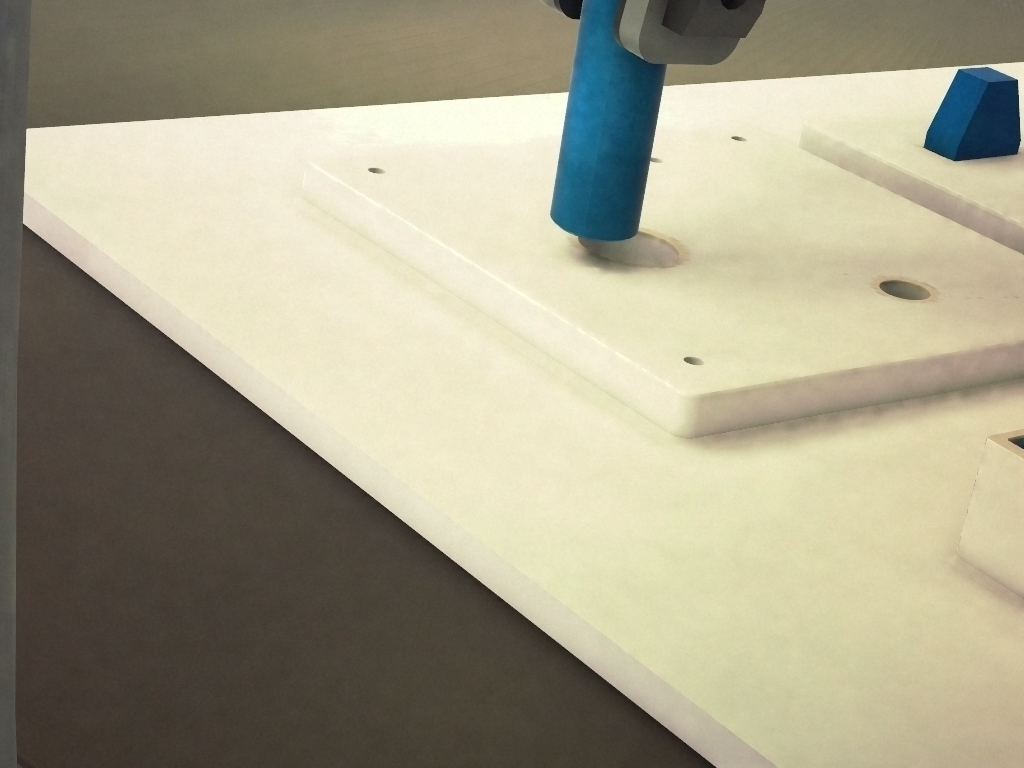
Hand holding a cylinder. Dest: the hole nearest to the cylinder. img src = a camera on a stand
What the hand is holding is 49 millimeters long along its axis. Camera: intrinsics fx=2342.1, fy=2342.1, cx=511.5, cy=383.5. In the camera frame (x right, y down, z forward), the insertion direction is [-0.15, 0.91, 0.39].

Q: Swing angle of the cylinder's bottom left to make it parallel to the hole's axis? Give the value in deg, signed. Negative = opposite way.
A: 0
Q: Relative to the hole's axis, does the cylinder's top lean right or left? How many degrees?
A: 0°
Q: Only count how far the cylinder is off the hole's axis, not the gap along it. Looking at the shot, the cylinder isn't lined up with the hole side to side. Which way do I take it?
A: Right
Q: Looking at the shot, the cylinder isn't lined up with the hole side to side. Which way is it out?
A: Left
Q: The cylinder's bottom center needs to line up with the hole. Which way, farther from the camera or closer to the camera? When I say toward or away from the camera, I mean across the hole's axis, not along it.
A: Farther
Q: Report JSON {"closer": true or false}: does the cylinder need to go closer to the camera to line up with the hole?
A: {"closer": false}
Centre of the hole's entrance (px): [628, 245]
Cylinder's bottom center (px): [593, 225]
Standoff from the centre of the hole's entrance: 5.7 mm
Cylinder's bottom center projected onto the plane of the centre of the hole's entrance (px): [588, 256]
